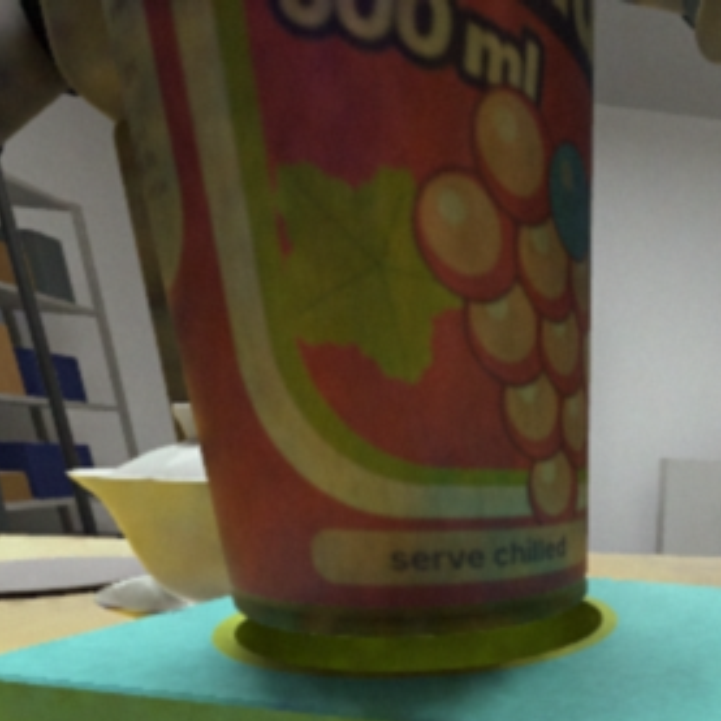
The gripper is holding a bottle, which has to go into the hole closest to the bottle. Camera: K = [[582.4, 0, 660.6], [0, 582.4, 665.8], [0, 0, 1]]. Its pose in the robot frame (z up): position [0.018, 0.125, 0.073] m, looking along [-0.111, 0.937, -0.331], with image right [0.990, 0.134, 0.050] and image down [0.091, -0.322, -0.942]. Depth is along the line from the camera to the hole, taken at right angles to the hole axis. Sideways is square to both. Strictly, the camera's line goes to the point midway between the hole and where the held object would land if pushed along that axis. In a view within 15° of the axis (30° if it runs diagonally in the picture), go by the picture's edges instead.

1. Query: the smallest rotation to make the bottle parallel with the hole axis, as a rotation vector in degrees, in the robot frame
[-1, 0, 0]
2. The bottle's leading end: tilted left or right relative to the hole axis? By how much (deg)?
0 deg
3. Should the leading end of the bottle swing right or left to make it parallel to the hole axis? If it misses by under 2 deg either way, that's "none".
none
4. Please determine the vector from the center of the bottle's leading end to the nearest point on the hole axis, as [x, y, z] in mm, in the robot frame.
[1.2, 0.6, 0.0]
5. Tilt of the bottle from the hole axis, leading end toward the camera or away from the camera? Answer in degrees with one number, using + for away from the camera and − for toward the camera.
1
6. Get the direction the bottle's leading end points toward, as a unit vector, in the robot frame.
[0.00, 0.02, -1.00]
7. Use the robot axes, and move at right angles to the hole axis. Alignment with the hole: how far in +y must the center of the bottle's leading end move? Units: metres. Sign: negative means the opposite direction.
0.0006
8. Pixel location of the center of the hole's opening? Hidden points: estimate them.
(436, 614)
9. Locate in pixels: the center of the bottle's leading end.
(427, 590)
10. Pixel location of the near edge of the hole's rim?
(442, 669)
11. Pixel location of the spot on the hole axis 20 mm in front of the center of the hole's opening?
(428, 516)
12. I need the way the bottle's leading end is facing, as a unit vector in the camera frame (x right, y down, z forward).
[-0.05, 0.94, 0.35]
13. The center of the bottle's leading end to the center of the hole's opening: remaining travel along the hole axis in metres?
0.0051 m
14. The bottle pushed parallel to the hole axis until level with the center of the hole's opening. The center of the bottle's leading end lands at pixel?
(429, 614)
